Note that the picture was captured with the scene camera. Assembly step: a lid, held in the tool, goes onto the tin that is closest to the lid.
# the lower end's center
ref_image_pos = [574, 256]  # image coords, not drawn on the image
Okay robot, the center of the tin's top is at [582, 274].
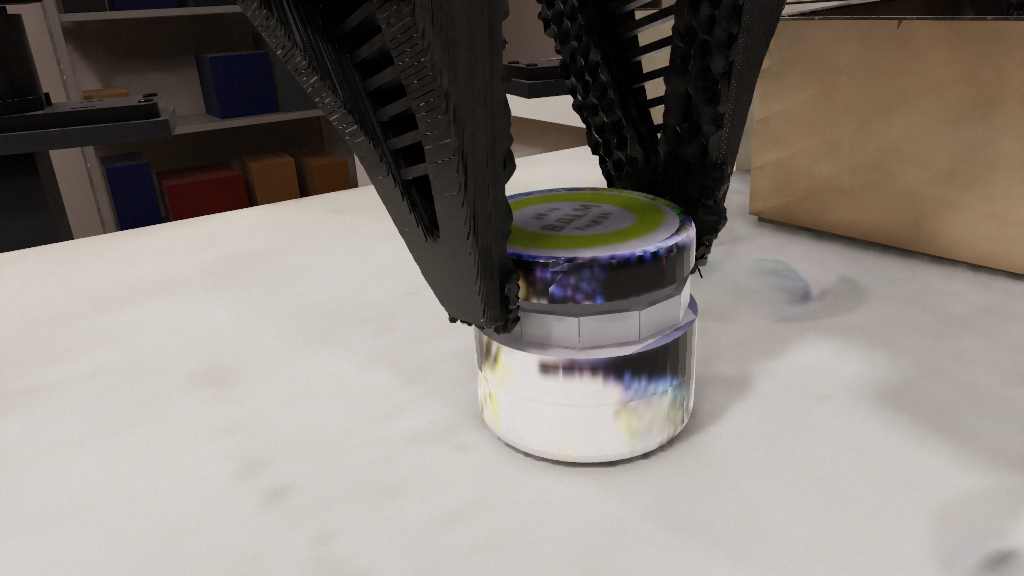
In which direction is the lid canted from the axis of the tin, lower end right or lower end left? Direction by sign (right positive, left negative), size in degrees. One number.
-0.6
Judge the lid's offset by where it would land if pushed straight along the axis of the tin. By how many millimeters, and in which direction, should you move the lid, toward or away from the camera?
2.1 mm toward the camera
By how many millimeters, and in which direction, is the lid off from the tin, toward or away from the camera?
2.1 mm away from the camera
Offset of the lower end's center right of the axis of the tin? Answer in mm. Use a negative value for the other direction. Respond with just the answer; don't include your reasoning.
-1.4
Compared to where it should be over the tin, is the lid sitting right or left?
left
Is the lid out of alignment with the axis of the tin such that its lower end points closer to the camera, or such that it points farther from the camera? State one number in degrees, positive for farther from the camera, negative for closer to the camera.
0.9
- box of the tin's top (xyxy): [480, 241, 690, 316]
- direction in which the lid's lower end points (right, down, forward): [0.05, 0.92, 0.38]
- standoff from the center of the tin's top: 2.5 mm
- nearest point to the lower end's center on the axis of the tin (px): [582, 260]
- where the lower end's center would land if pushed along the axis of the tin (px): [574, 270]
